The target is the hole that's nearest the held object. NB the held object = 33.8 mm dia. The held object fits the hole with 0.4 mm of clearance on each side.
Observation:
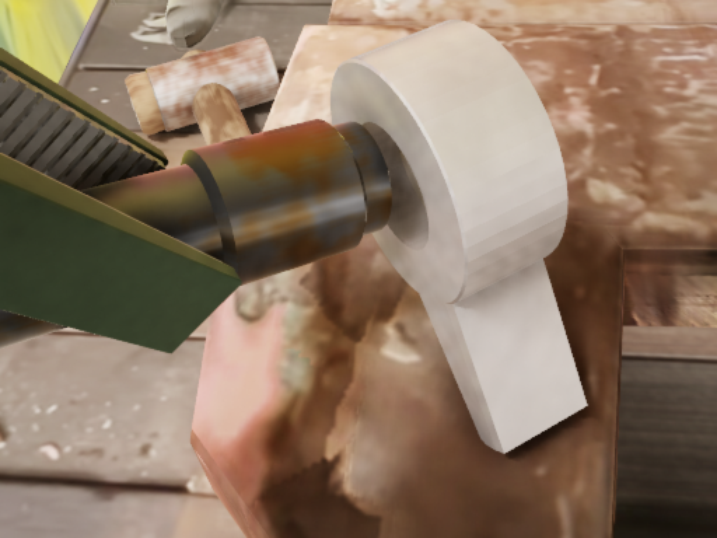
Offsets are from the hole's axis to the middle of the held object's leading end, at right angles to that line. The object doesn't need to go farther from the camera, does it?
No, it doesn't.
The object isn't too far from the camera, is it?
Yes, it is.
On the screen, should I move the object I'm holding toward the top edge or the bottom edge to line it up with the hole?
bottom
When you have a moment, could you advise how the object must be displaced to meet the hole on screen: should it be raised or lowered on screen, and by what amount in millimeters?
Lowered, 5 mm
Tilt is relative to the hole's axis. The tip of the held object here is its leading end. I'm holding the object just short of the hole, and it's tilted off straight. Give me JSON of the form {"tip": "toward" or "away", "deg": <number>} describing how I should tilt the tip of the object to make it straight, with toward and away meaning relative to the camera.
{"tip": "toward", "deg": 9}
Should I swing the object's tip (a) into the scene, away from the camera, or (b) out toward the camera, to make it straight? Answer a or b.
b
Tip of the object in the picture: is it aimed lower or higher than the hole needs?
lower
